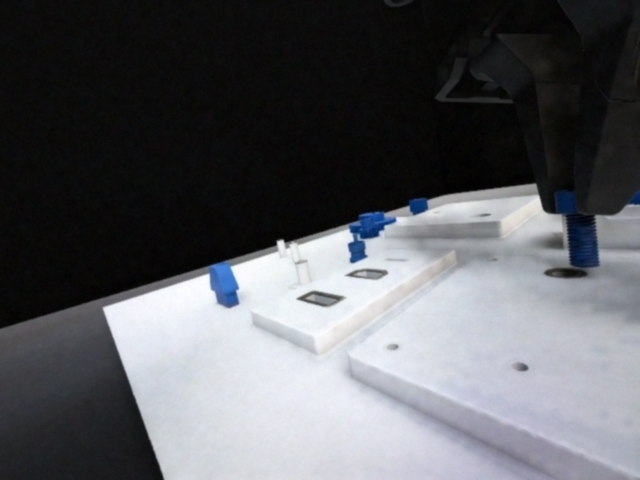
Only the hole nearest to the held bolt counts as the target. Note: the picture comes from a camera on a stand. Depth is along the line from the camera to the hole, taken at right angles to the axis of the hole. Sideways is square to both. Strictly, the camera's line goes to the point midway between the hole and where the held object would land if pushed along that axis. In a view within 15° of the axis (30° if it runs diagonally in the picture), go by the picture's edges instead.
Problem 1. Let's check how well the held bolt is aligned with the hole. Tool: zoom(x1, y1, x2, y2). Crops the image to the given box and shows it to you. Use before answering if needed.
zoom(500, 170, 640, 310)
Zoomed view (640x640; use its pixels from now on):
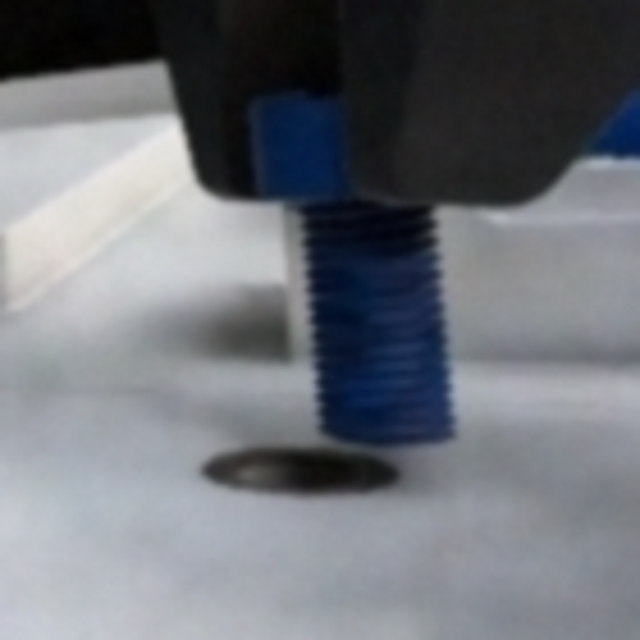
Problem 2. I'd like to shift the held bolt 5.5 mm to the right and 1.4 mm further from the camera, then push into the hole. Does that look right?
Not yet. That move goes the wrong way. Tilt the held bolt's tail end 2° to the right and 2° nearer to the camera, pivoting on its bottom. Shift the held bolt 5.5 mm to the left and 1.4 mm further from the camera. Then slide it straight in.
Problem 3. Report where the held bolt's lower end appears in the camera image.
(385, 434)
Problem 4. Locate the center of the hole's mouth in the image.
(297, 470)
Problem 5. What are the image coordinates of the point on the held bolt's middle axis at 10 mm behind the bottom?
(374, 314)
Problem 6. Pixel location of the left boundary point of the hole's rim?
(230, 467)
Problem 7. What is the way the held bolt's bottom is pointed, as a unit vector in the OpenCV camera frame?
[0.18, 0.98, 0.10]
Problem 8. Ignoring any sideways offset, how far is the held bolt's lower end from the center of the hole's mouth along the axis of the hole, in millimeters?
3.9 mm
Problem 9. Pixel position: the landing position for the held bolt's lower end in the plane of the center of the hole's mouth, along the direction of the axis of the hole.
(387, 479)
